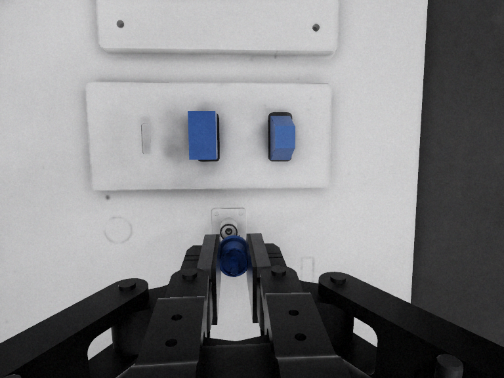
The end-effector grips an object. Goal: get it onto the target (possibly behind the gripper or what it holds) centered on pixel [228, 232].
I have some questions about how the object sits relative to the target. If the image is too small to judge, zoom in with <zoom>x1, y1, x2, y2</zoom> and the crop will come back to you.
<zoom>190, 200, 290, 300</zoom>
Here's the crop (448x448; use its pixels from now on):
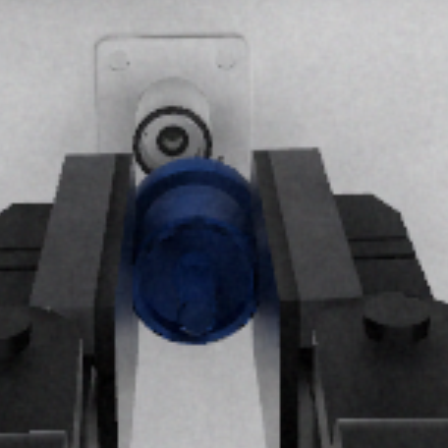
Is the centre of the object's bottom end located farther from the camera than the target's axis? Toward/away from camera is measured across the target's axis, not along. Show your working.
Leading end at [194, 220], target at [172, 146]
Gap along the axis ≈ 3.4 mm
Pushed straight on, it lands at [193, 210]
Its miss has a component of 65.0 px farther from the camera
Scale that way ≈ 9.17 px/mm
Offset = 65.0 / 9.17 = 7.1 mm
=> yes
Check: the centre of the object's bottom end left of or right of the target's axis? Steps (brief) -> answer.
Leading end at [194, 220], target at [172, 146]
Gap along the axis ≈ 3.4 mm
Pushed straight on, it lands at [193, 210]
Its miss has a component of 20.6 px right
Scale that way ≈ 9.44 px/mm
Offset = 20.6 / 9.44 = 2.2 mm
=> right
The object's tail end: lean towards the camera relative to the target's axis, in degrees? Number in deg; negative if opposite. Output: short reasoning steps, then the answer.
If it were straight, the object would be seen about 17° from end-on
It's seen about 23° from end-on
Its tail end leans 23 - 17 = 6° farther from the camera, so its leading end points closer to the camera
=> -6
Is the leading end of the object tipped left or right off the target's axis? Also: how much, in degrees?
0 degrees
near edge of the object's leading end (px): [193, 155]
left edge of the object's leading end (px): [124, 221]
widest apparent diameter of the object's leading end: 138 px
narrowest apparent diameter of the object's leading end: 128 px
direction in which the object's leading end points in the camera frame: [-0.06, -0.22, 0.97]
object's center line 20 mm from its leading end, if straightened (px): [196, 285]
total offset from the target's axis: 7.4 mm
